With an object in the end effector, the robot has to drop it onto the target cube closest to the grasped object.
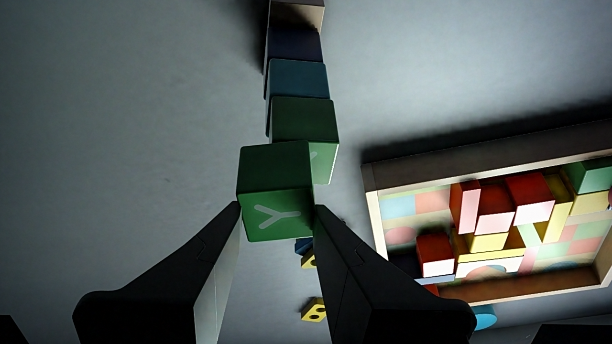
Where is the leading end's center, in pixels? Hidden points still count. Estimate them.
[278, 168]
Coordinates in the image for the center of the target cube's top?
[303, 164]
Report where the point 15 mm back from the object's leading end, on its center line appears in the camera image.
[278, 191]
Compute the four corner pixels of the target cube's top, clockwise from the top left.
[271, 139], [340, 142], [330, 186], [268, 184]
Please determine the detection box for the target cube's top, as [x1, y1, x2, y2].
[268, 139, 340, 186]
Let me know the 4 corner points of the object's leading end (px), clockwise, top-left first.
[239, 145], [308, 138], [314, 189], [251, 195]
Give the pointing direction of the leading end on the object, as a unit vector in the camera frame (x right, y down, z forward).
[-0.05, -0.65, 0.76]
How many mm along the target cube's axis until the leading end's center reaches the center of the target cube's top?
2.6 mm
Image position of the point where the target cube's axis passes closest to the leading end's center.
[303, 168]
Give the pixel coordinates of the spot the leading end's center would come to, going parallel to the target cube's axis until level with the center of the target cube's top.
[278, 164]
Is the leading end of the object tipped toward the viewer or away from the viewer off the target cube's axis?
Away
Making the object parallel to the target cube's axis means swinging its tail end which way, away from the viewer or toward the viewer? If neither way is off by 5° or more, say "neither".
Away
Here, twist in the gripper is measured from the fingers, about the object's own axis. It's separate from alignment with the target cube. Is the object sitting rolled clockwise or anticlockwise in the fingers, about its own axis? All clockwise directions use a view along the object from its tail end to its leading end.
Anticlockwise
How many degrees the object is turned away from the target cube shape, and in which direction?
11.2° counterclockwise
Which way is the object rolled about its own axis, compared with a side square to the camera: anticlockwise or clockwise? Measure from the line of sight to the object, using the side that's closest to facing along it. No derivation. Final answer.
Anticlockwise
